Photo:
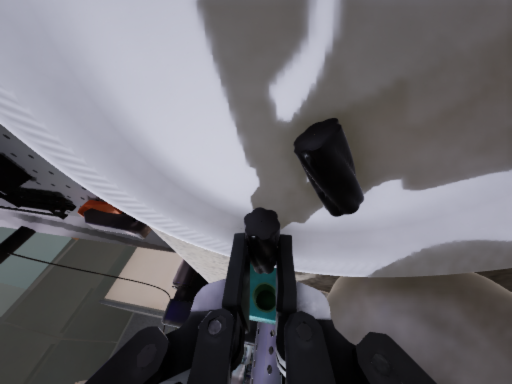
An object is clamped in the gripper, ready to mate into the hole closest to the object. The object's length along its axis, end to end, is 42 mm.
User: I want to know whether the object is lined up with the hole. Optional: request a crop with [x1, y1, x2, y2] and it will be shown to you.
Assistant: [190, 210, 340, 360]
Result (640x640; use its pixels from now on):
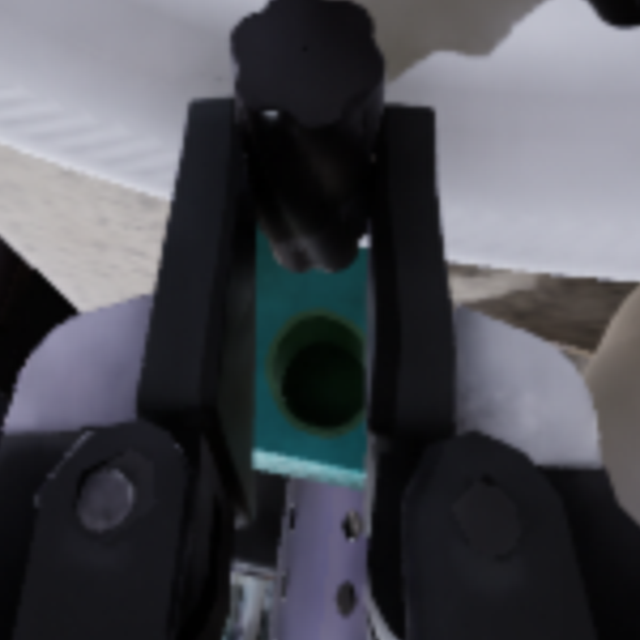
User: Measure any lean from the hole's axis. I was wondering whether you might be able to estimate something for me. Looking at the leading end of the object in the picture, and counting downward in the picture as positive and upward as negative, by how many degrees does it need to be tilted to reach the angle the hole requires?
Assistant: -1.6°
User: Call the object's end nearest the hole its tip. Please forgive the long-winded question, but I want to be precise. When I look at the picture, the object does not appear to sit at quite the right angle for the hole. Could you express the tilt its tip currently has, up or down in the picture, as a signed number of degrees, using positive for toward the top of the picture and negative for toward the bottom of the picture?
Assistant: -1.6°
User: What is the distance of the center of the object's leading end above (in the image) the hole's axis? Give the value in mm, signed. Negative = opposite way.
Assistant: 9.6
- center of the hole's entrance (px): [322, 369]
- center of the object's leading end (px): [313, 219]
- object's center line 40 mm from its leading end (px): [296, 57]
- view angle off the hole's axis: 11.6°
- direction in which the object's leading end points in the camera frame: [0.07, 0.69, 0.72]
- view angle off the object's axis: 22.3°
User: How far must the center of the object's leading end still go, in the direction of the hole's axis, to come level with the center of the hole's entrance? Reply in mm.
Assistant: Unclear from nearly end-on: about 33 to 49 mm. A side view would settle it.
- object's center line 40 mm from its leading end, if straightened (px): [292, 67]
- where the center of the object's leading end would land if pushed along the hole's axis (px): [326, 308]
